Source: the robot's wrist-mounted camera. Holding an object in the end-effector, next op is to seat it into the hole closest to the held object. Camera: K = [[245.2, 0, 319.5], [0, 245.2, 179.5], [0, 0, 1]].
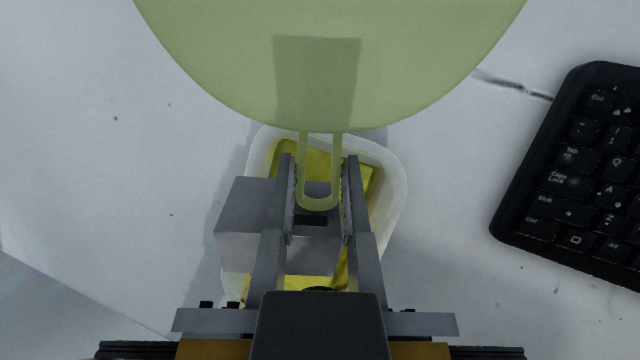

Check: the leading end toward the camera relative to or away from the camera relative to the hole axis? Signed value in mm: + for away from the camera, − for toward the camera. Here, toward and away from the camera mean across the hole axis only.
+9

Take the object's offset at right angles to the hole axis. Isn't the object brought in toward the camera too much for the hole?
No

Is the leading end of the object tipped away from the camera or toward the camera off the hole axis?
Away

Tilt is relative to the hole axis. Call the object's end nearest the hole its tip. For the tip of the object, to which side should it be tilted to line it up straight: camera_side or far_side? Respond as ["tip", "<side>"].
["tip", "camera_side"]

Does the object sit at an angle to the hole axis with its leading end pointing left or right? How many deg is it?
Right, 4°

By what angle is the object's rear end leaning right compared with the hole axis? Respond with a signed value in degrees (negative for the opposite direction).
-4

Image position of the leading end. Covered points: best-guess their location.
[316, 207]

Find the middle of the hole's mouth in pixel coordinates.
[306, 219]

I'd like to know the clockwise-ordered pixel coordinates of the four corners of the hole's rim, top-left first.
[285, 213], [328, 216], [329, 226], [283, 224]

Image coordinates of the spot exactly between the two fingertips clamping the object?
[319, 165]

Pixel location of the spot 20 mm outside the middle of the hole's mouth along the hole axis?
[309, 193]

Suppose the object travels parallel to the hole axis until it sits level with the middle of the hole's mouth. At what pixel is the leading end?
[316, 209]

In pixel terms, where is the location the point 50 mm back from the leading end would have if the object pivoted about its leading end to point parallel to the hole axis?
[327, 128]
